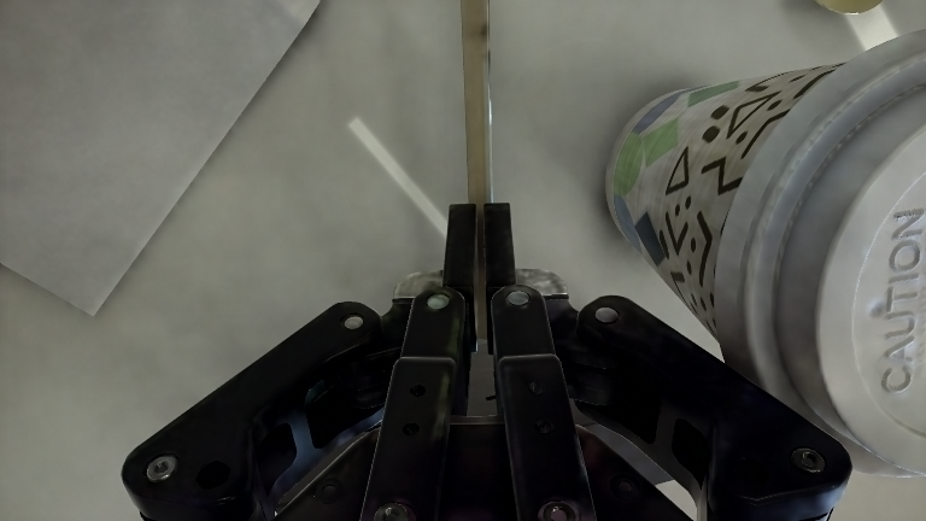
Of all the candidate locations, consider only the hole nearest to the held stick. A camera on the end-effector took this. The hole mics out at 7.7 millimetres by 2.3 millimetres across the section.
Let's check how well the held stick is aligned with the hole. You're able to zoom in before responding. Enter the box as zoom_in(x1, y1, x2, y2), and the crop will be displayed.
zoom_in(410, 240, 620, 450)
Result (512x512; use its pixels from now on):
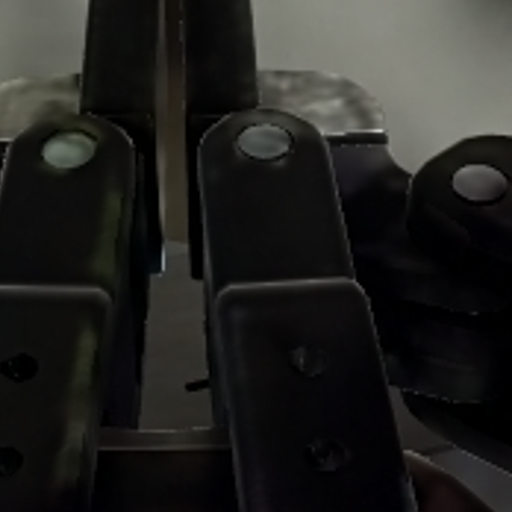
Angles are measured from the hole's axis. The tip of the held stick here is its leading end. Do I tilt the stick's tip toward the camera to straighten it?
Yes.
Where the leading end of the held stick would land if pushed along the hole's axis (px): (208, 374)
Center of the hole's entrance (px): (216, 381)
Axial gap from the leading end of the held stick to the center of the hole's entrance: 17.9 mm
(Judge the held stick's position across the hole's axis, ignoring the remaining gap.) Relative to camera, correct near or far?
Near
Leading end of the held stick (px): (182, 241)
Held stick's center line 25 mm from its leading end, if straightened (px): (144, 43)
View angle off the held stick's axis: 61°
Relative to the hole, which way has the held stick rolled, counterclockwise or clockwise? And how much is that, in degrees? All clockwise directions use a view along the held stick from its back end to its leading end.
Clockwise, 32°
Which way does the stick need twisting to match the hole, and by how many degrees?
Counterclockwise, 32°
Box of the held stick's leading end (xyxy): [154, 234, 211, 248]
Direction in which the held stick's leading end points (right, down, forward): [0.04, 0.92, 0.39]
